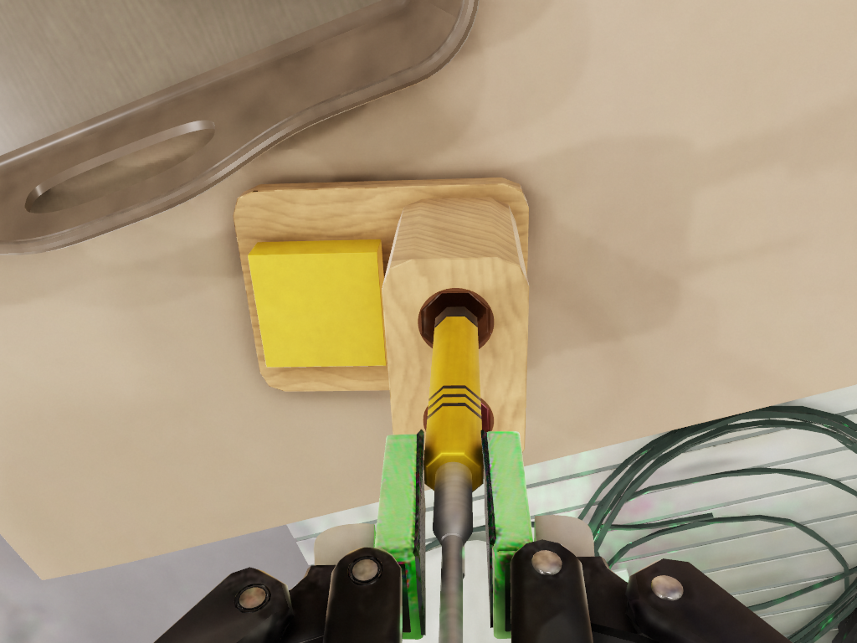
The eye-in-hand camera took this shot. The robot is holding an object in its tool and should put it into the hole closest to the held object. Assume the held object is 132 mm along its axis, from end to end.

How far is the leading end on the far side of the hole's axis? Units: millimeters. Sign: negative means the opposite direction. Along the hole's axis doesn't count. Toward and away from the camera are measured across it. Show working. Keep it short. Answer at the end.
Leading end at [456, 324], hole at [455, 322]
Gap along the axis ≈ 4.0 mm
Pushed straight in, it lands at [456, 318]
Its miss has a component of 4.2 px toward the camera
Scale that way ≈ 2.8 px/mm
Offset = 4.2 / 2.8 = 1.5 mm
Answer: -1.5

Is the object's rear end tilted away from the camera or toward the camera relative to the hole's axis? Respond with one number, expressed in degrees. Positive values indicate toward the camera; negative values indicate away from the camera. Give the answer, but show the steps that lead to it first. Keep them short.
If it were straight, the object would be seen about 27° from end-on
It's seen about 26° from end-on
Its rear end leans 27 - 26 = 1° toward the camera, so its leading end points away from the camera
Answer: 1

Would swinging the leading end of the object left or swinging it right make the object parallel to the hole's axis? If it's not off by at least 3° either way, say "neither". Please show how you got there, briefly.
Leading end at [456, 324]
50 mm back along its center line: [454, 413]
If it were straight, that would be at [455, 415]
The difference has a component of 0.3 px left
At about 4.01 px/mm, that's 0.3 / 4.01 = 0.1 mm
Its rear end leans asin(0.1 / 50) = 0° that way
Answer: neither

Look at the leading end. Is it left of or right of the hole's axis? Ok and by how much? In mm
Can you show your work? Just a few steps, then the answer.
Leading end at [456, 324], hole at [455, 322]
Gap along the axis ≈ 4.0 mm
Pushed straight in, it lands at [456, 318]
Its miss has a component of 0.5 px right
Scale that way ≈ 3.14 px/mm
Offset = 0.5 / 3.14 = 0.2 mm
Answer: right, 0.2 mm
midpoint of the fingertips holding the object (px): [454, 468]
